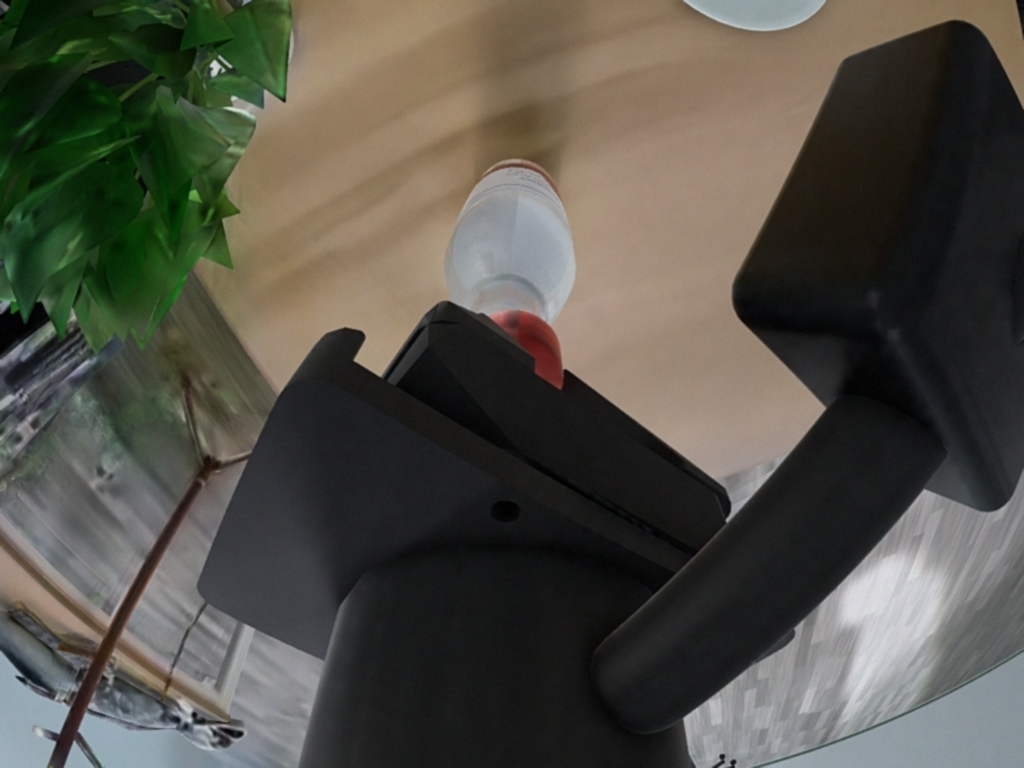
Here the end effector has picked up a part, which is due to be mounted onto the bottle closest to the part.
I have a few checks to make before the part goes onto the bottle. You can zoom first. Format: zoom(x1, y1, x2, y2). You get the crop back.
zoom(430, 250, 580, 400)
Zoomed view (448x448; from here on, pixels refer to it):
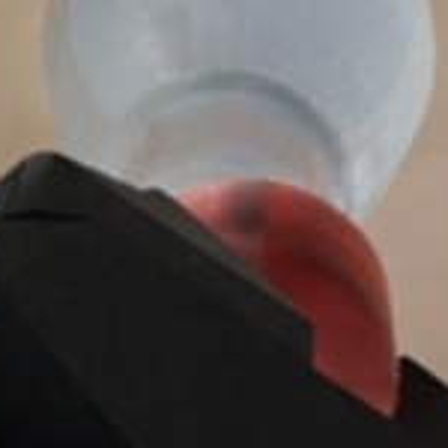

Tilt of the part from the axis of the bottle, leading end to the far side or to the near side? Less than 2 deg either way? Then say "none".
none

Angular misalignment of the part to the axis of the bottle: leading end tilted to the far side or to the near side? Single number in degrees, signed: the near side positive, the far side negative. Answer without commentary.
0

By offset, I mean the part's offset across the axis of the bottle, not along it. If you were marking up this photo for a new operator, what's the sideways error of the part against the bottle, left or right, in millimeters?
Right, 3.7 mm

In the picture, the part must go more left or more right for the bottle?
More left

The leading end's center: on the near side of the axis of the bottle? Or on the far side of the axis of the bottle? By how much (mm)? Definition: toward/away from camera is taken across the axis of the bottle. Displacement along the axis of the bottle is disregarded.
3.5 mm to the far side

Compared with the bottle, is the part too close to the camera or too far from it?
Too far

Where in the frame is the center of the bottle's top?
(219, 247)

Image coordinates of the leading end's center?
(248, 313)

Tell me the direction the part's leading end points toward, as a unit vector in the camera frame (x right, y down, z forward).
[0.02, -0.54, 0.84]

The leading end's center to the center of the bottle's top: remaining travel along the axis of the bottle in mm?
8.8 mm

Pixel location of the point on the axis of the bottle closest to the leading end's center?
(216, 283)

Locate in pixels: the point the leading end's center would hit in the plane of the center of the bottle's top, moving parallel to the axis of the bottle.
(249, 276)
